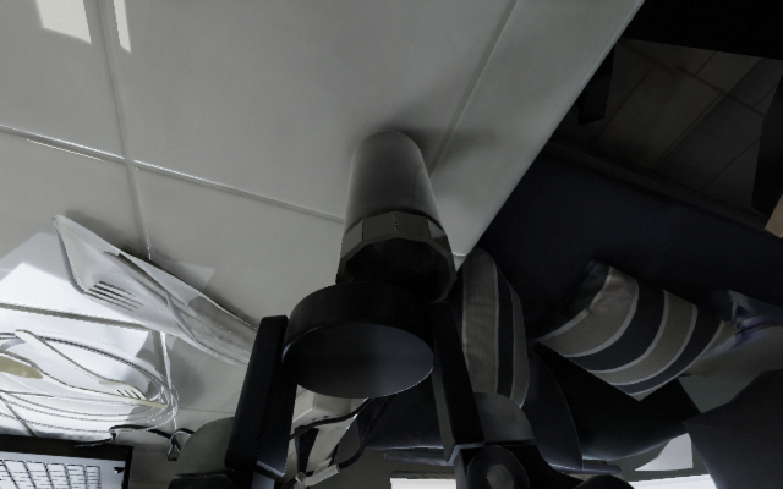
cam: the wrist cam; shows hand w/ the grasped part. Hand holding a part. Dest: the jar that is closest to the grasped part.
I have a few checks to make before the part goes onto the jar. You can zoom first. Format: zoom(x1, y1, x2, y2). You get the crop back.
zoom(230, 189, 530, 489)
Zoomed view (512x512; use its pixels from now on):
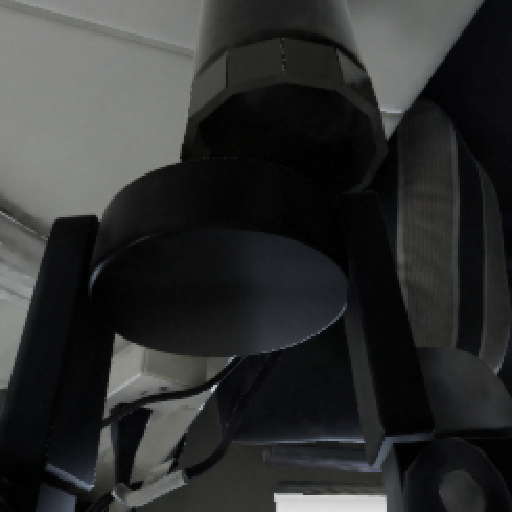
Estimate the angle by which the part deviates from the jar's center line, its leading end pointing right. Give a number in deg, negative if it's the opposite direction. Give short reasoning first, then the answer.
Leading end at (224, 237)
10 mm back along its center line: (223, 286)
If it were straight, that would be at (222, 286)
The difference has a component of 0.8 px right
At about 5.75 px/mm, that's 0.8 / 5.75 = 0.1 mm
Its back end leans asin(0.1 / 10) = 1° that way, so its leading end points left
Answer: -1
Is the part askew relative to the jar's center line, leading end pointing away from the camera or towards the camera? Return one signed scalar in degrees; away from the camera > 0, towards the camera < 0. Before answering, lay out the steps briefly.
Leading end at (224, 237)
10 mm back along its center line: (223, 286)
If it were straight, that would be at (222, 286)
The difference has a component of 0.8 px away from the camera
At about 3.1 px/mm, that's 0.8 / 3.1 = 0.3 mm
Its back end leans asin(0.3 / 10) = 2° that way, so its leading end points towards the camera
Answer: -2
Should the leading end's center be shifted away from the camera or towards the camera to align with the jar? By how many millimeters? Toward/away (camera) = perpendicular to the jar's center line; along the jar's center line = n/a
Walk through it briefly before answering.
Leading end at (224, 237), jar at (284, 155)
Gap along the axis ≈ 9.7 mm
Pushed straight on, it lands at (225, 197)
Its miss has a component of 39.6 px away from the camera
Scale that way ≈ 3.41 px/mm
Offset = 39.6 / 3.41 = 11.6 mm
Answer: Towards, 11.6 mm
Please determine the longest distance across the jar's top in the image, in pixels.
207 px
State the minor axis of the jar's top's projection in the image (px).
146 px
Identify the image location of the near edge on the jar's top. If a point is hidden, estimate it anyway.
(287, 72)
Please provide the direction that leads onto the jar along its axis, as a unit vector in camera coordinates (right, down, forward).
[-0.05, -0.63, 0.77]
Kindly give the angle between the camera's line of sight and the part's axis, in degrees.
56°
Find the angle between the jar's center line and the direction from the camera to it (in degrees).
46°
